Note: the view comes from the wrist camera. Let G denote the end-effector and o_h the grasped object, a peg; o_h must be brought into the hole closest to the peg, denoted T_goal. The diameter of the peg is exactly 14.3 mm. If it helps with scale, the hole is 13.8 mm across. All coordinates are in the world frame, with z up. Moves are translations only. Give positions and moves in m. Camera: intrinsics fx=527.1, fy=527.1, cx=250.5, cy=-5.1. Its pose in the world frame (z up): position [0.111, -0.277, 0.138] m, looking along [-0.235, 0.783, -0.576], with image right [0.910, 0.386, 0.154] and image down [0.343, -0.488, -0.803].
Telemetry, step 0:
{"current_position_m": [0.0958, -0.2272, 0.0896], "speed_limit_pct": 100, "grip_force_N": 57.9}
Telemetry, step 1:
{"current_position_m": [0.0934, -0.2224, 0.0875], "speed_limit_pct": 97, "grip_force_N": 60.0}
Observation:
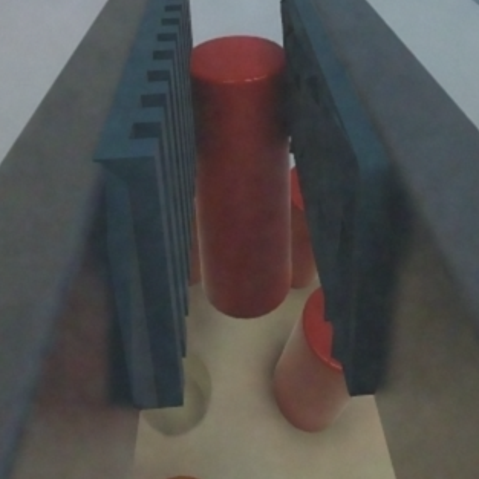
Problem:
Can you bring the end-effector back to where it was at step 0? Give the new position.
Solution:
[0.0958, -0.2272, 0.0896]

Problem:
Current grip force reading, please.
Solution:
60.0 N
